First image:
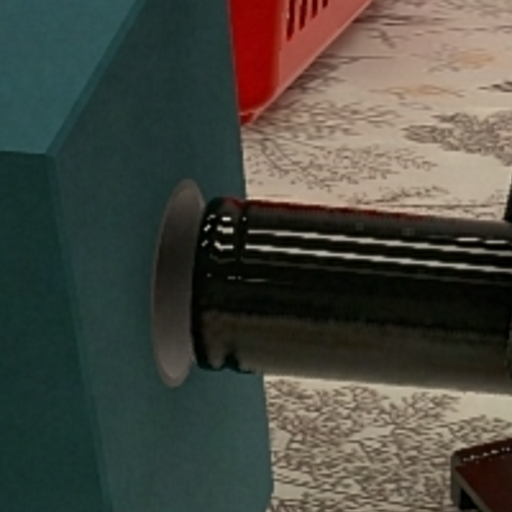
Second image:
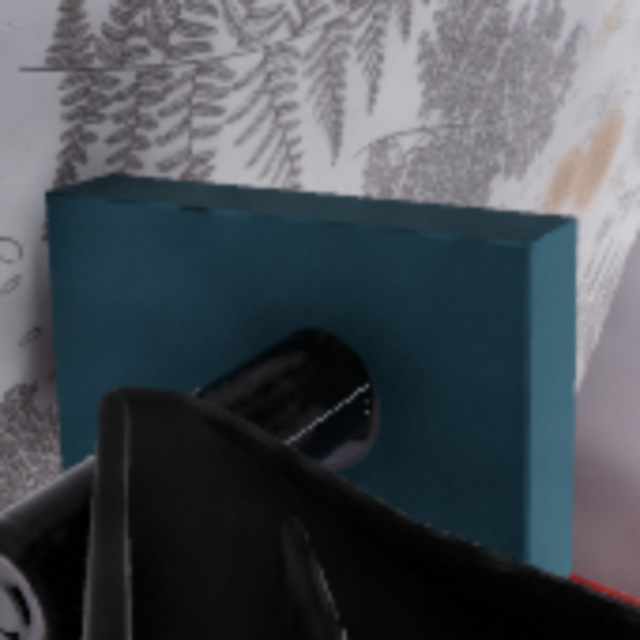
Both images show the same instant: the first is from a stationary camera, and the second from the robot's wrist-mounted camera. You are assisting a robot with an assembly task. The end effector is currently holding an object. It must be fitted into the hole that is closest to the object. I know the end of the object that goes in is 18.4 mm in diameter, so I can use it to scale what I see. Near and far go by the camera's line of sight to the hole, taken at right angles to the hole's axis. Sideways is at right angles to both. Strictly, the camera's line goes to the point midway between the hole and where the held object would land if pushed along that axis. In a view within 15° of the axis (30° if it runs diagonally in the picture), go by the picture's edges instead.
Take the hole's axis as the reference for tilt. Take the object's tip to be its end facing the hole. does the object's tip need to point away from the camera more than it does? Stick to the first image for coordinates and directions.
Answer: yes

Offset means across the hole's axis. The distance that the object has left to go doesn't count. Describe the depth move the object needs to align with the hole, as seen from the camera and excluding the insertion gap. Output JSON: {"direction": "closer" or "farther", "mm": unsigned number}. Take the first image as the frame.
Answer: {"direction": "farther", "mm": 6.8}

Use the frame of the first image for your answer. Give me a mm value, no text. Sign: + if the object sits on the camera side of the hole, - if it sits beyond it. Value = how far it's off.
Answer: 6.8
